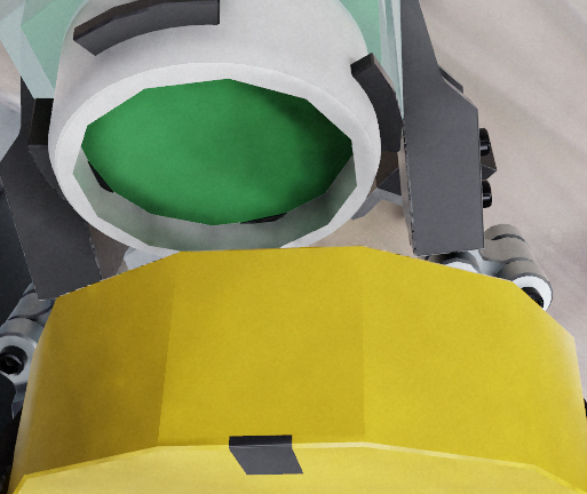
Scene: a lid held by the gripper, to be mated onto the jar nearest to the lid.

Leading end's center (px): [306, 368]
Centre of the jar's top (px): [219, 179]
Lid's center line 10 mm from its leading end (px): [304, 450]
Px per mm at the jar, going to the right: 7.2
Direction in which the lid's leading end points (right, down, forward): [0.00, -0.87, 0.49]

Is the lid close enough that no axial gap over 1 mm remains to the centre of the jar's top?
No
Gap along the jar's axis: 29.5 mm
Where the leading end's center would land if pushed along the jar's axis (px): [294, 177]
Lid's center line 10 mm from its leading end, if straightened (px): [311, 448]

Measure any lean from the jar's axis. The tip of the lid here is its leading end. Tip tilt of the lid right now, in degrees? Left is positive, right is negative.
-4°

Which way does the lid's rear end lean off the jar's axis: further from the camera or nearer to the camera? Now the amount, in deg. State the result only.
Further, 5 degrees

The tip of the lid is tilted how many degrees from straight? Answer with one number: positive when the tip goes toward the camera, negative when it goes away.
+5°

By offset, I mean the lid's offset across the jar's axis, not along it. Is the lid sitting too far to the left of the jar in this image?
No
